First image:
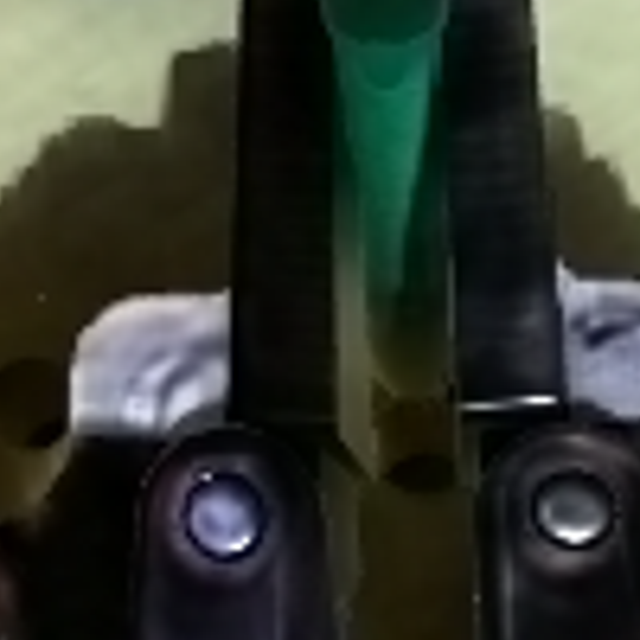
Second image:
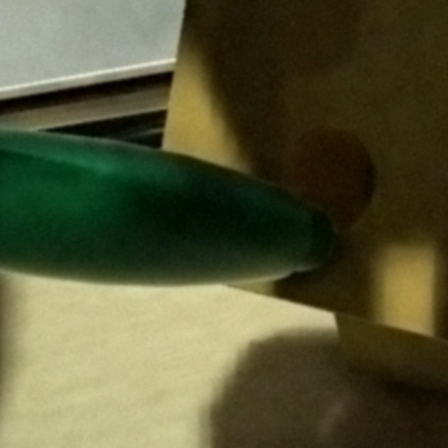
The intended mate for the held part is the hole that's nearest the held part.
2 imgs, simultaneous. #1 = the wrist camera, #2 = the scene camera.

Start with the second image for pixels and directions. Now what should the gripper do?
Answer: Swing the held part's back end 4 deg down in the image, pivoting on its leading end. Shift the held part 7.0 mm up in the image. Then guide it straight in.
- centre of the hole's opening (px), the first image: (425,443)
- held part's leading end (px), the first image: (419,381)
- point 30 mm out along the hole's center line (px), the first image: (422,345)
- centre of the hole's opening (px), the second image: (326,178)
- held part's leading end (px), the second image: (310,237)
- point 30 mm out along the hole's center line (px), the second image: (174,169)
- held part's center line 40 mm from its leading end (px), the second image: (86,209)
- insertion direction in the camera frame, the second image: [0.52, 0.15, 0.84]
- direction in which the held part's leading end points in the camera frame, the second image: [0.50, 0.22, 0.84]
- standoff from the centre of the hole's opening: 3.9 mm
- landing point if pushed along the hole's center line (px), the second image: (327,236)
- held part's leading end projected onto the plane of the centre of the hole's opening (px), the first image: (419,393)
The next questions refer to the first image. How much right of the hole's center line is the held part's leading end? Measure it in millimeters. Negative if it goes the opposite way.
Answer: -0.5
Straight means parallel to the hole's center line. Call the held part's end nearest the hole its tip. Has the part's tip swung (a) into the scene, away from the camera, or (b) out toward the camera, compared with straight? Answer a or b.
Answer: a
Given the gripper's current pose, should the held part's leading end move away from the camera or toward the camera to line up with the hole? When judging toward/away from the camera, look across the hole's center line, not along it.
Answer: toward
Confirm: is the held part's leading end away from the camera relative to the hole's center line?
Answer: yes
